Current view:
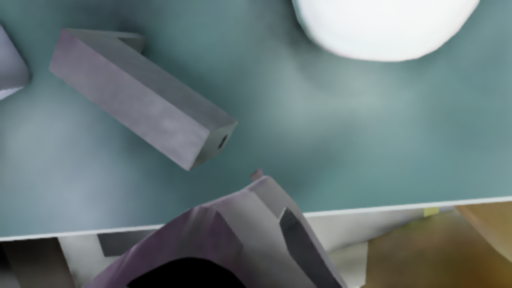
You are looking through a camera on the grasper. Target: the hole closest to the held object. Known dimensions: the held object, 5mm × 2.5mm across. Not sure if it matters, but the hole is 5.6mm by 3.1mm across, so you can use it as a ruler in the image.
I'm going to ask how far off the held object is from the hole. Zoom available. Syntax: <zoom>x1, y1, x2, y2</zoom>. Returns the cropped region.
<zoom>180, 90, 280, 190</zoom>
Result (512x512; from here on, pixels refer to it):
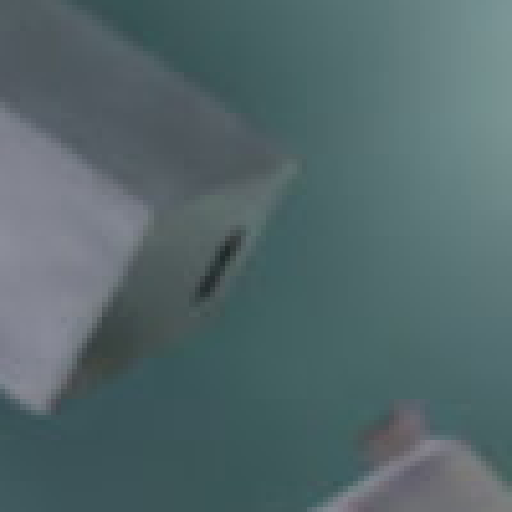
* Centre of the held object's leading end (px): [385, 419]
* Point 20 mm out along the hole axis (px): [484, 450]
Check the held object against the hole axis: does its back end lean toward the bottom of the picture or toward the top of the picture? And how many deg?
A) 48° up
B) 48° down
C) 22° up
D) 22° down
D
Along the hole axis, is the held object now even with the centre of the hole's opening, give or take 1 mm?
No
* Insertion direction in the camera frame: [-0.82, -0.56, 0.14]
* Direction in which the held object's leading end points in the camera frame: [-0.53, -0.80, 0.27]
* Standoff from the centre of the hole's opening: 13.8 mm
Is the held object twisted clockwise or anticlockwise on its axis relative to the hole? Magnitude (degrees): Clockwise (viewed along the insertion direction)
Hard to tell from this view: somewhere between 7° clockwise and 23° anticlockwise. A closer look or another angle would help.
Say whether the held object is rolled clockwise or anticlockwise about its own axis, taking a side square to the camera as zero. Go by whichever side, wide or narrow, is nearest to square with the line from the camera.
Anticlockwise
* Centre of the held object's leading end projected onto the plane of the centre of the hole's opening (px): [209, 296]
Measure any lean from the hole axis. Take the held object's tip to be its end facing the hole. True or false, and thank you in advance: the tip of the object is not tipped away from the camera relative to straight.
False
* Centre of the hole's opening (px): [219, 265]
